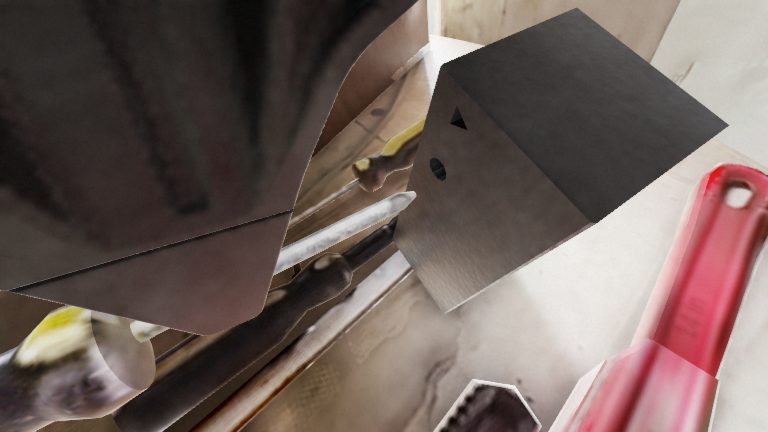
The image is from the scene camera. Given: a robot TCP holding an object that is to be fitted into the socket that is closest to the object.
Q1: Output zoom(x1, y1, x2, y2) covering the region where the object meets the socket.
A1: zoom(340, 130, 500, 290)
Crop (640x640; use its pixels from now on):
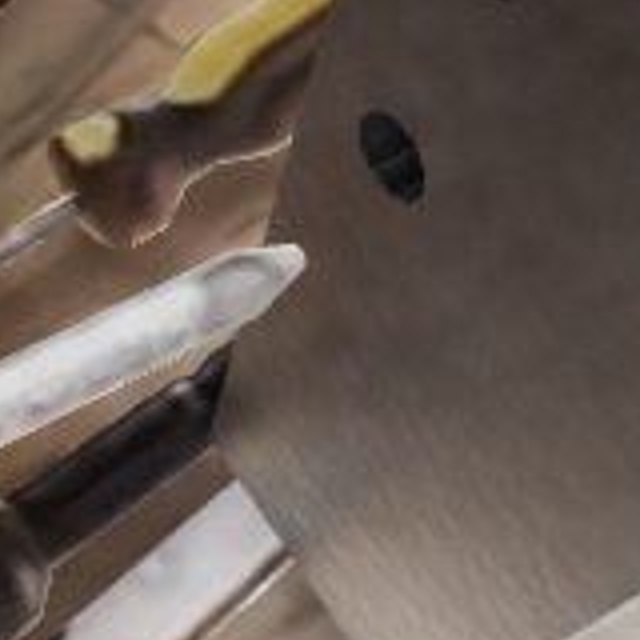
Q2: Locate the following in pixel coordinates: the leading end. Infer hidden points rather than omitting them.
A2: [298, 256]
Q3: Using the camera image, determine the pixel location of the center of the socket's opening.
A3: [390, 156]
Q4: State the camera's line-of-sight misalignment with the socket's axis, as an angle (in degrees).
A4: 61°
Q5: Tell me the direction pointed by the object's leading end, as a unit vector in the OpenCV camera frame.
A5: [0.84, -0.41, 0.35]
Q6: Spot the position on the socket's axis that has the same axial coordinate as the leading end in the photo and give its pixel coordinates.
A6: [298, 206]
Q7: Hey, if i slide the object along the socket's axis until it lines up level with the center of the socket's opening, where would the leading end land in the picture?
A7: [387, 207]
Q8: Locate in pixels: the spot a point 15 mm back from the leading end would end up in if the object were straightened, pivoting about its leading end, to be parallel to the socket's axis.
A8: [98, 368]
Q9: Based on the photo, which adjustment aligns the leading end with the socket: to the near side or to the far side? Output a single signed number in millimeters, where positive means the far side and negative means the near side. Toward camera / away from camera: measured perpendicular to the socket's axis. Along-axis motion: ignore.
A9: -4
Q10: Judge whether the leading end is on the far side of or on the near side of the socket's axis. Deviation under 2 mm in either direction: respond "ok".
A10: Far side
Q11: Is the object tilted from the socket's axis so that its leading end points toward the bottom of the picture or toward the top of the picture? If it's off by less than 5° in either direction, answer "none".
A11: none
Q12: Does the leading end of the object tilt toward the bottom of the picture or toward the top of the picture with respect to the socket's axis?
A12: Down
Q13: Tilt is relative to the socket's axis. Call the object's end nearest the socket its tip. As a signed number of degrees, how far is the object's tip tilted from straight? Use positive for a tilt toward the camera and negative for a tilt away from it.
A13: -3°
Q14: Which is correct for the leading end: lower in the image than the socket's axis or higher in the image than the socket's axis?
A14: Lower
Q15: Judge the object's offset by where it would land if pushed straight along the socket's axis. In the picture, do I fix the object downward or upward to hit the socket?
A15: Fix it upward in the picture.
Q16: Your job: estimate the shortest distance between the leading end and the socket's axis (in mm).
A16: 5 mm
